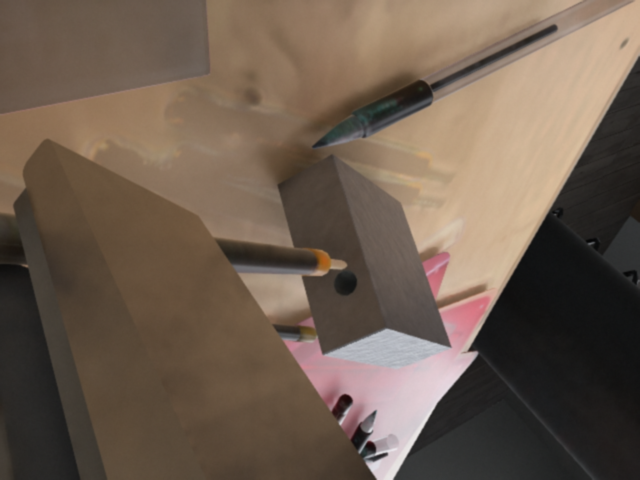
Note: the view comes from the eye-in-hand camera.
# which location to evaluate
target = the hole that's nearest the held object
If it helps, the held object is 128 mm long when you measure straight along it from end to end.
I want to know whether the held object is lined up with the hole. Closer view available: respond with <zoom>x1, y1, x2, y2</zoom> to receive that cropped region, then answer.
<zoom>250, 220, 360, 330</zoom>
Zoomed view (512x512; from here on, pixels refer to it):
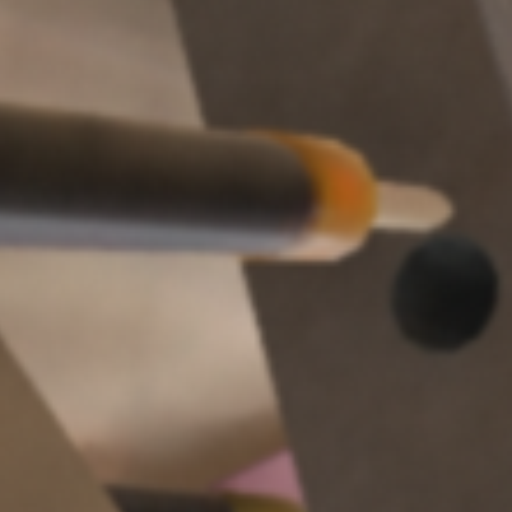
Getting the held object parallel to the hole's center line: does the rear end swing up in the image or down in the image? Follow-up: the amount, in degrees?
Up, 6 degrees
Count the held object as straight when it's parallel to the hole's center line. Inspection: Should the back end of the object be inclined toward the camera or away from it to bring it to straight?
The back end should be inclined 15° away from the camera.
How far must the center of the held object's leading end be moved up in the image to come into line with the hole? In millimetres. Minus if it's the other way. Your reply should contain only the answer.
-4.3
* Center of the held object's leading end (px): (444, 210)
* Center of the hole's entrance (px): (444, 293)
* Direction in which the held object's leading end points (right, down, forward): [0.33, 0.06, 0.94]
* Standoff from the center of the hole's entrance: 2.0 mm
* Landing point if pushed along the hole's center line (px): (460, 217)
